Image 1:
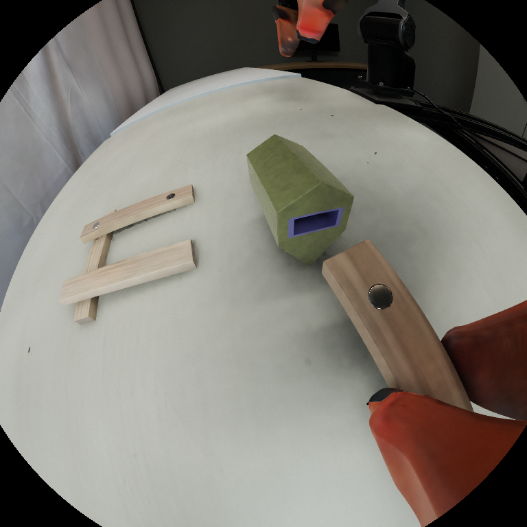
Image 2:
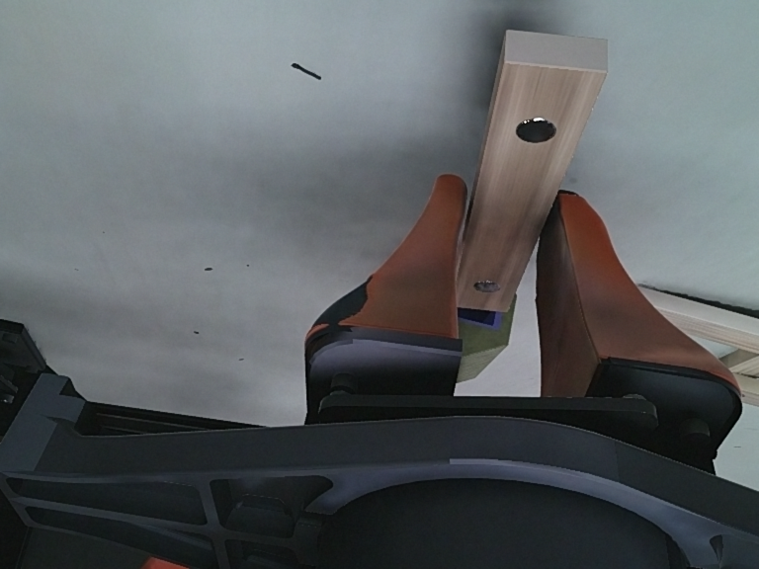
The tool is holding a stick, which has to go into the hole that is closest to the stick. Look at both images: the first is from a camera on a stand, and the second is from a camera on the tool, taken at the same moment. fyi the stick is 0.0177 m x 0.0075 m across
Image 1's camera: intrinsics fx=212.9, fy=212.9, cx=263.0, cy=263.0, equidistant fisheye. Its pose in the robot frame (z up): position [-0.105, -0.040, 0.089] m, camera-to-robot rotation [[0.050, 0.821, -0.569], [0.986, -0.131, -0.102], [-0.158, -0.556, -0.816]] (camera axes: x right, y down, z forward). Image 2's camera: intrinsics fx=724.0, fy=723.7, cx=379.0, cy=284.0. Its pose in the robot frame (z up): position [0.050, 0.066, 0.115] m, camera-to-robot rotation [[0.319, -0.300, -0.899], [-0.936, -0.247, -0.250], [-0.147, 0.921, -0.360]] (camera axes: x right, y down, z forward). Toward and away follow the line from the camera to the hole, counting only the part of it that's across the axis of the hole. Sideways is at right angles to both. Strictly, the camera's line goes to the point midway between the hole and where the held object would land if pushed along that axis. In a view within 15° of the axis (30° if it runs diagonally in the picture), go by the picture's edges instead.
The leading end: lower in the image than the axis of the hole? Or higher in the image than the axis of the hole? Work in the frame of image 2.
Lower
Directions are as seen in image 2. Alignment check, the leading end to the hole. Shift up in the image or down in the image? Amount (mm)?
4.1 mm up
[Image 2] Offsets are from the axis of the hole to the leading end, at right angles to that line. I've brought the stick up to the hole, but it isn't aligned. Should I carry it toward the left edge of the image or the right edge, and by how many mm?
The right edge, 1.3 mm
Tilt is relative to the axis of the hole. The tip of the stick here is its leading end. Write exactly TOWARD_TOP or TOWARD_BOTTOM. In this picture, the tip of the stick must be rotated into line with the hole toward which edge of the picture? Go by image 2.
TOWARD_TOP
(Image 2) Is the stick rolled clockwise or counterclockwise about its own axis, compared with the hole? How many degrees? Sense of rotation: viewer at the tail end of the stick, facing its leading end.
6° counterclockwise
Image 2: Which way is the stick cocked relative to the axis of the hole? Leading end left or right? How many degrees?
6° right
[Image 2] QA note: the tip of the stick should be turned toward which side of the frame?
Left
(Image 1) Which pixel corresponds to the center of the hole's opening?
(316, 222)
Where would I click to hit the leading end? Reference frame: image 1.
(345, 255)
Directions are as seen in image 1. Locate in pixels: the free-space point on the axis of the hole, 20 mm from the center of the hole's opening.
(340, 262)
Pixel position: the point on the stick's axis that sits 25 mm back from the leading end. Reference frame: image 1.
(390, 321)
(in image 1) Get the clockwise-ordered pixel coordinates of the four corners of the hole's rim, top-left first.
(294, 219), (339, 209), (335, 225), (293, 235)
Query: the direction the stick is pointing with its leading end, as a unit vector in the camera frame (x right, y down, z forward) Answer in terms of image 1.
[-0.38, -0.75, 0.53]
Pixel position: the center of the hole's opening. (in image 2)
(468, 307)
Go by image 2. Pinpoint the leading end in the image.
(479, 299)
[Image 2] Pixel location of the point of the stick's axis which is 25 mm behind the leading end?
(490, 264)
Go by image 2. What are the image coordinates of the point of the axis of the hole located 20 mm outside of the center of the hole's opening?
(482, 287)
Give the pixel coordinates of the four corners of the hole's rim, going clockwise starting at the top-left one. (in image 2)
(444, 289), (497, 303), (493, 326), (439, 312)
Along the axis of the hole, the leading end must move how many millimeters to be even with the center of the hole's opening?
20.4 mm
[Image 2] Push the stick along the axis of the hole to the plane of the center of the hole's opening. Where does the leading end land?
(465, 319)
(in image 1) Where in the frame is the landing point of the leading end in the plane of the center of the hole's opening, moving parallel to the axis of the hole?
(318, 213)
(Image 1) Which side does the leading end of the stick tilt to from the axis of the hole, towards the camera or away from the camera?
Towards
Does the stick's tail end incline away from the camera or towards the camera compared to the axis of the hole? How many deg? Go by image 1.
5° away
